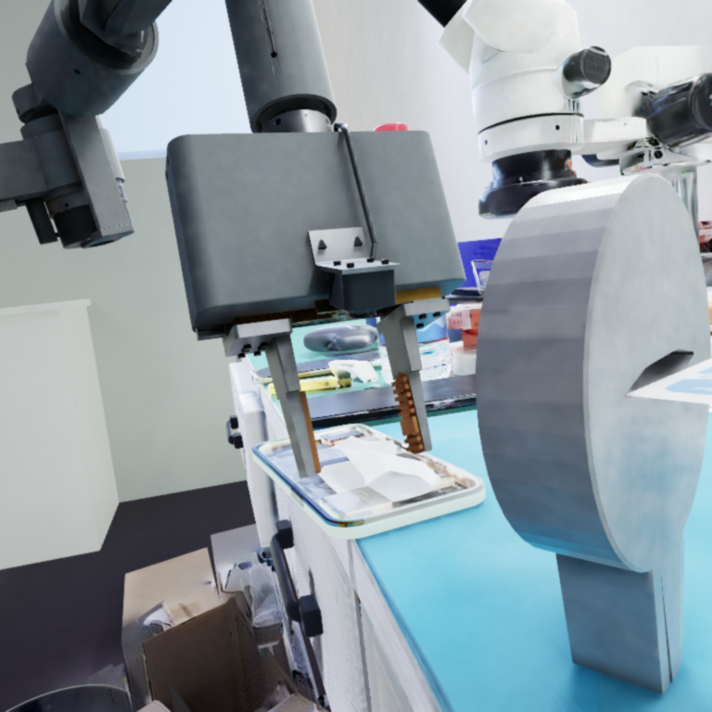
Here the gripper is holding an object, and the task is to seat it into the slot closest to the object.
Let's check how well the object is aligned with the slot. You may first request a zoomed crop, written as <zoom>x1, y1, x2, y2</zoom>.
<zoom>522, 290, 712, 480</zoom>
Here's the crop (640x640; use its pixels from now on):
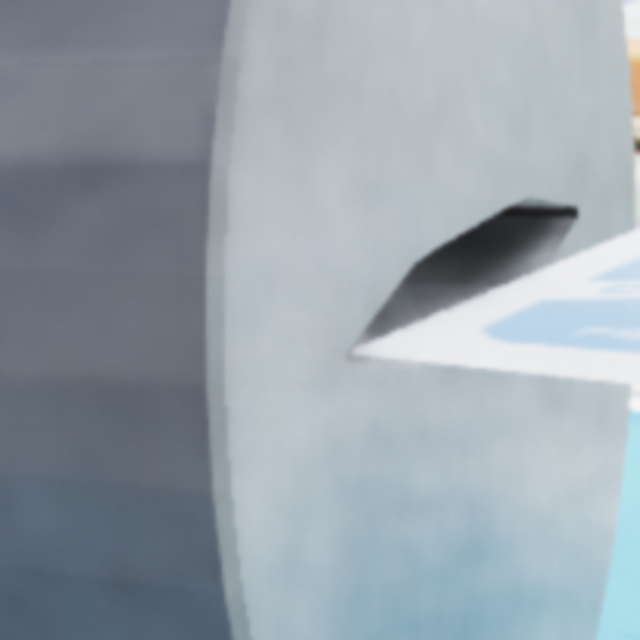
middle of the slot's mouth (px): (477, 276)
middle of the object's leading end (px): (531, 275)
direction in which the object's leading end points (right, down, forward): [-0.64, -0.06, 0.76]
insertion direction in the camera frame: [-0.74, -0.01, 0.67]
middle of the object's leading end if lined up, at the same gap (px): (577, 279)
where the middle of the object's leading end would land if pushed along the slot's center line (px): (426, 272)
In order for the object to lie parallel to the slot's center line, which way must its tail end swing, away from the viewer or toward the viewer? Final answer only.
away
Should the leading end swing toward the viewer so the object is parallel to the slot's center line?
yes
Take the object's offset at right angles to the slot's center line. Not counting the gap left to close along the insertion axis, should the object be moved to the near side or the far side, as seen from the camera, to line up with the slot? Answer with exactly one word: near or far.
far
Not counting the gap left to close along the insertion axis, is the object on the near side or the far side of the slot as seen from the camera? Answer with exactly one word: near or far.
near
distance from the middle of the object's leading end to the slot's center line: 10 mm
